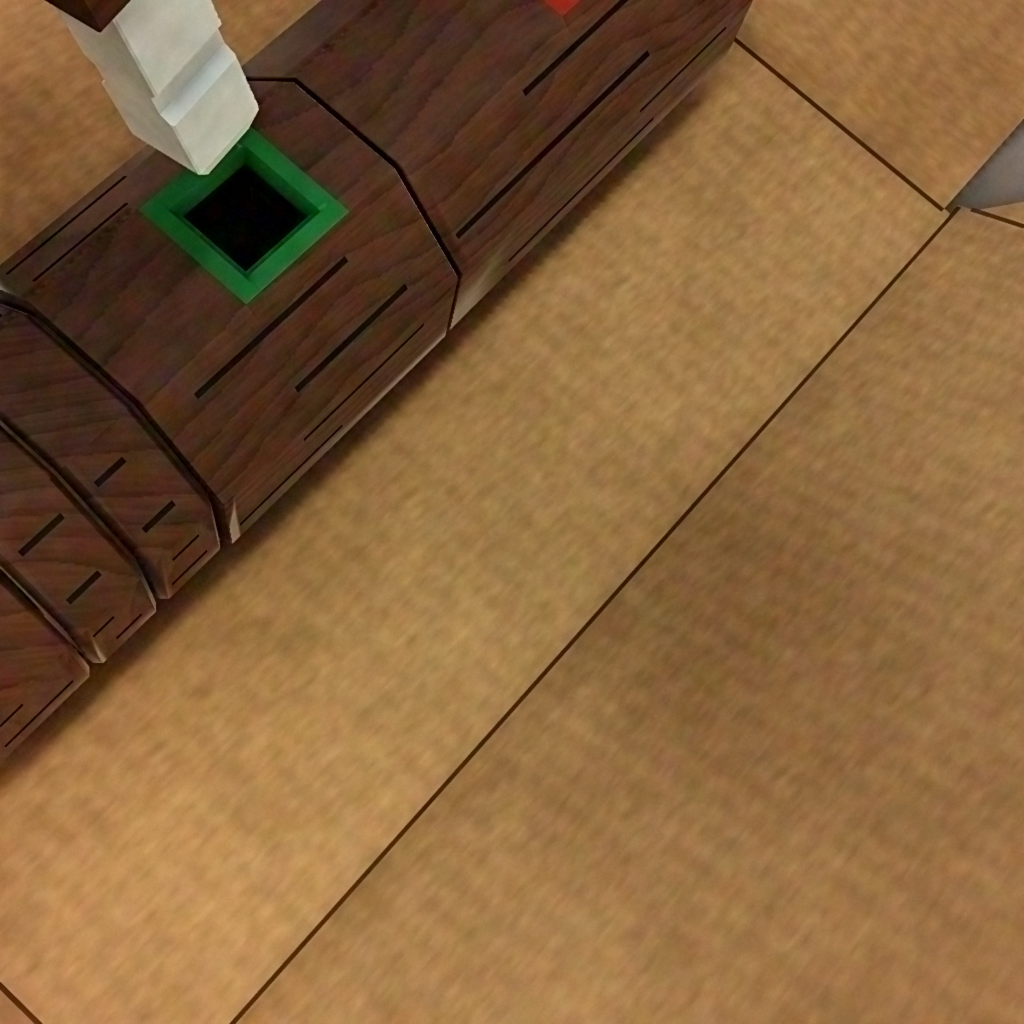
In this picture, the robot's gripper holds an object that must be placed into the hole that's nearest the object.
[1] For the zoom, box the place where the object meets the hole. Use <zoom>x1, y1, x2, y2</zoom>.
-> <zoom>20, 0, 460, 440</zoom>
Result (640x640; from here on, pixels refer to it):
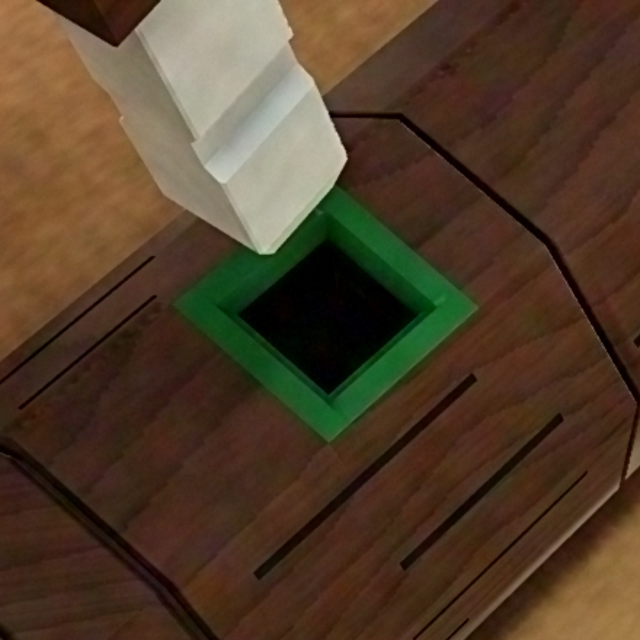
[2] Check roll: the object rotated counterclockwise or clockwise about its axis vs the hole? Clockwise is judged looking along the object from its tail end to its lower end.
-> counterclockwise
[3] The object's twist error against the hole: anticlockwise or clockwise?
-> The twist error is anticlockwise.
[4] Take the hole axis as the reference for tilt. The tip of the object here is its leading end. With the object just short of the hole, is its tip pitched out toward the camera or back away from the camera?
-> Out toward the camera
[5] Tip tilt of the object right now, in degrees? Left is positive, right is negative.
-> -14°
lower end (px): (267, 199)
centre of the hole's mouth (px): (326, 306)
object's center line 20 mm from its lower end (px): (188, 47)
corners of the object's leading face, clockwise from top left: (262, 134), (345, 183), (273, 265), (190, 214)
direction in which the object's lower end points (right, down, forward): [0.10, 0.34, 0.94]
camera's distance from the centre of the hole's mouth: 19.9 cm
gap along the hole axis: 18 mm
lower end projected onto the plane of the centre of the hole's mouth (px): (280, 305)
